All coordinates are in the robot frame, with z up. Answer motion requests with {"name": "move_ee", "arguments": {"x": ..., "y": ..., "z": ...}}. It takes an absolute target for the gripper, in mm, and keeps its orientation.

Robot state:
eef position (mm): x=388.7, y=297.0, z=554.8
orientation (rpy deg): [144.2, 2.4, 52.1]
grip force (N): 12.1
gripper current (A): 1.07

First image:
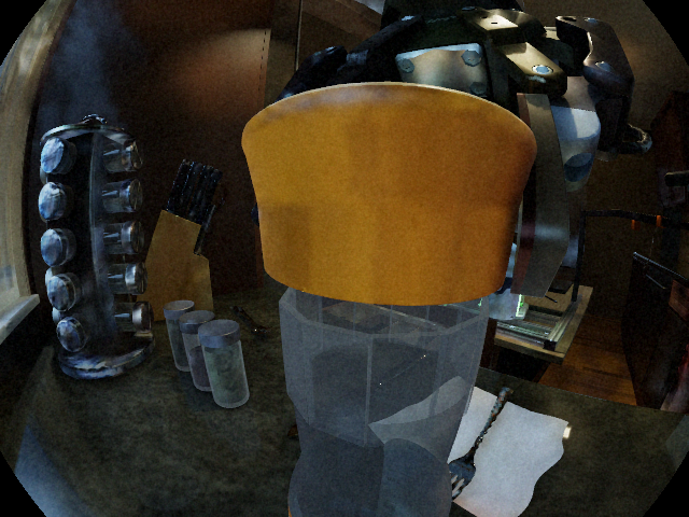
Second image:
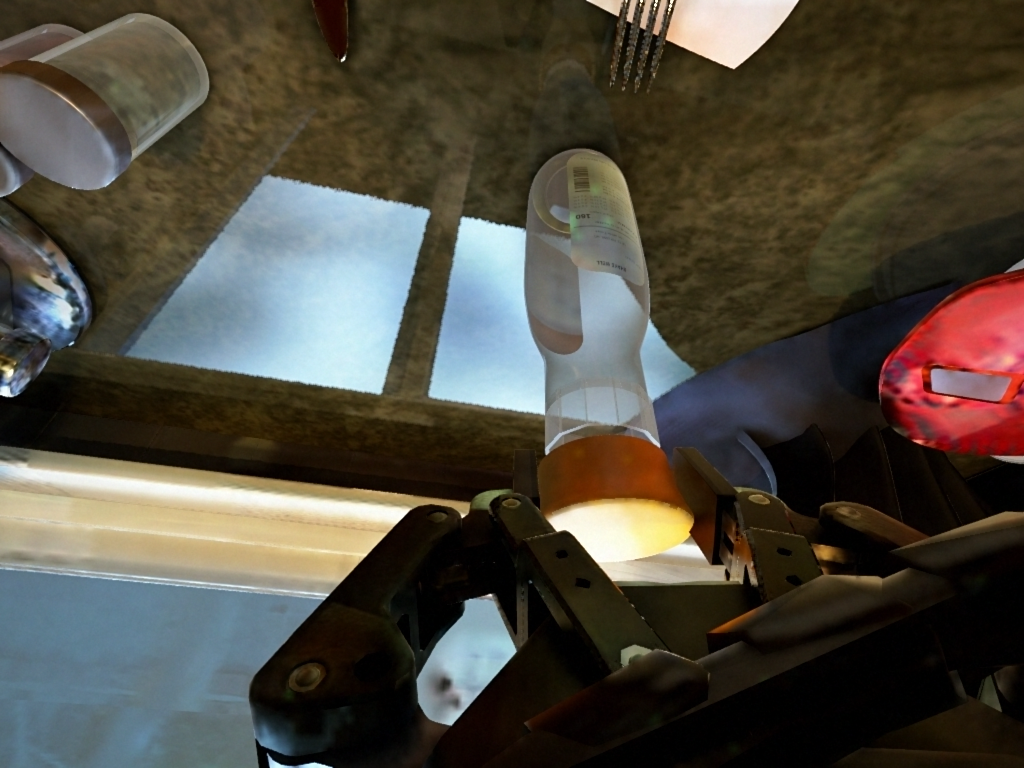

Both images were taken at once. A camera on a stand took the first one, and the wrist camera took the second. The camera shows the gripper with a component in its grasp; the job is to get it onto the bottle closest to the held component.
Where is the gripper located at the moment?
x=388.7, y=297.0, z=554.8
